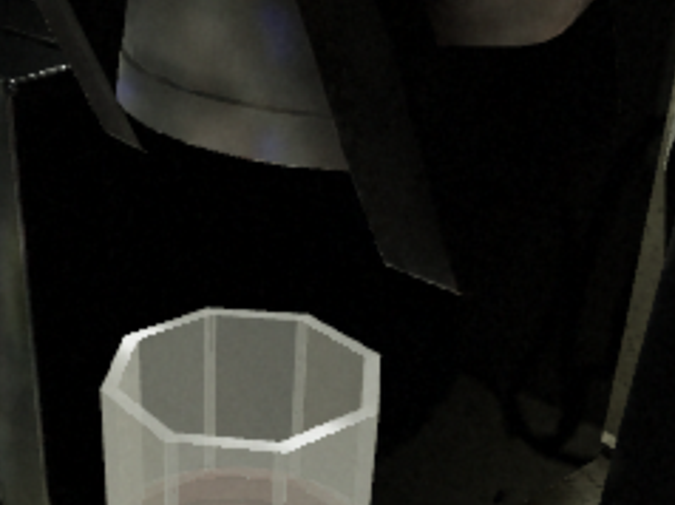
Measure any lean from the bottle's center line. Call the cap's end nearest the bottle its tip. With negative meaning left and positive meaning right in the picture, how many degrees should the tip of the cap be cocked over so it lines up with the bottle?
7°

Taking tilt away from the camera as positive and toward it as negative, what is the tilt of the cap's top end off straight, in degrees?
+2°

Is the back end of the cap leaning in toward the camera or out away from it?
away

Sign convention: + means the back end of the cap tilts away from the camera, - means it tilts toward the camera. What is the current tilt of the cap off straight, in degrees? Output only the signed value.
+2

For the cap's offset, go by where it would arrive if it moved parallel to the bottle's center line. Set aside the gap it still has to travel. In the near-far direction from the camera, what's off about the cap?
It's too far from the camera.

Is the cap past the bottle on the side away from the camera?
Yes

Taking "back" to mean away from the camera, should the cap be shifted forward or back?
forward

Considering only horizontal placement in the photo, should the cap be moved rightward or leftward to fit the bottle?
It should be moved leftward.

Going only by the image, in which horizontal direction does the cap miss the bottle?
Rightward

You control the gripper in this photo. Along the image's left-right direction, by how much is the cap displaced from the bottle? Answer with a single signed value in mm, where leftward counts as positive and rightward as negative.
-4 mm
